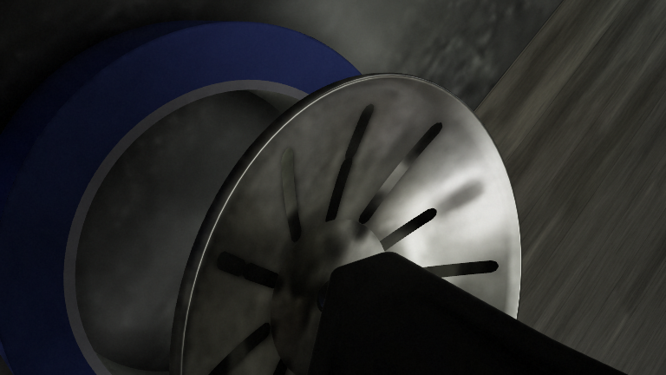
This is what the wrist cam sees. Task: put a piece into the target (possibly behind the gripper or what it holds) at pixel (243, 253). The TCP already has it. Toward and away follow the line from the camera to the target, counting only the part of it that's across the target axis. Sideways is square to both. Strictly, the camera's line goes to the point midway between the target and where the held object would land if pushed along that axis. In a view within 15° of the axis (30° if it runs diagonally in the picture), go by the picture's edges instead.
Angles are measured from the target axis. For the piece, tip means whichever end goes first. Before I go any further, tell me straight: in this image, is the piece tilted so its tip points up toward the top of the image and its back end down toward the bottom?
No
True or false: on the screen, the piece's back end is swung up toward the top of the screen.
True
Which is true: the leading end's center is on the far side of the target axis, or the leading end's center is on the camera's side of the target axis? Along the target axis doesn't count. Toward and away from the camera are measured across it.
camera's side
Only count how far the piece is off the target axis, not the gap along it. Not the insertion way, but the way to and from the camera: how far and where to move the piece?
4.0 mm farther from the camera
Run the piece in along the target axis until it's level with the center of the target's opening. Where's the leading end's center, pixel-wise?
(231, 244)
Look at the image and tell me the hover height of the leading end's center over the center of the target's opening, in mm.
36.6 mm
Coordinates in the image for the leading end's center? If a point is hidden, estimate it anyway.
(327, 296)
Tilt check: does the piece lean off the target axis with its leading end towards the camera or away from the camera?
towards
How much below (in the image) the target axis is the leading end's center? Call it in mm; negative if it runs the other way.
-0.6
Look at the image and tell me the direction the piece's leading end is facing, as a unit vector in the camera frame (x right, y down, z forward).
[-0.68, -0.11, 0.72]
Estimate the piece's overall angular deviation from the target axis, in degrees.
7°
